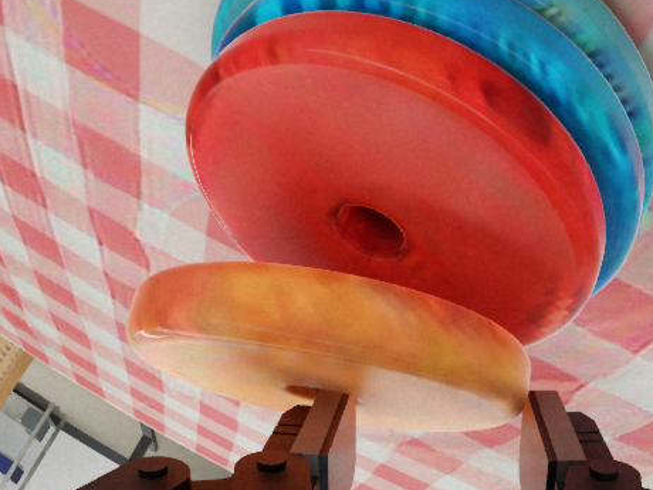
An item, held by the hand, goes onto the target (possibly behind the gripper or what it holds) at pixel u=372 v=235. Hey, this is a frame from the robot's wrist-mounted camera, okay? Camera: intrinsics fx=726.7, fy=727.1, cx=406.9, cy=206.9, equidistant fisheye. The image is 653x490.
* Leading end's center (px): (332, 331)
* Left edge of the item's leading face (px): (145, 288)
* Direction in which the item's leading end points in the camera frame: [0.14, -0.89, 0.42]
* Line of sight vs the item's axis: 75 degrees
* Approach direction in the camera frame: [0.36, -0.72, 0.59]
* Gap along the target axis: 18.2 mm
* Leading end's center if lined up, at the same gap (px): (338, 301)
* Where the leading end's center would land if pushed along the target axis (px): (365, 268)
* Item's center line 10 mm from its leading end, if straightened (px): (313, 368)
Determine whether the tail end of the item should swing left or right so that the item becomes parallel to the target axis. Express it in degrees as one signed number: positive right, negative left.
-16
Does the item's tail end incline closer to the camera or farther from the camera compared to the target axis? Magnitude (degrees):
10 degrees farther
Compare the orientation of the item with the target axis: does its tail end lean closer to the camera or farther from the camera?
Farther
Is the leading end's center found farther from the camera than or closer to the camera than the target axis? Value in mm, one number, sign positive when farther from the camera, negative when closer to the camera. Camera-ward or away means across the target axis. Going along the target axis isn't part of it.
13.8
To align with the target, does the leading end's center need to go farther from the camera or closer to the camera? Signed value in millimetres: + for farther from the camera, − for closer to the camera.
-13.8
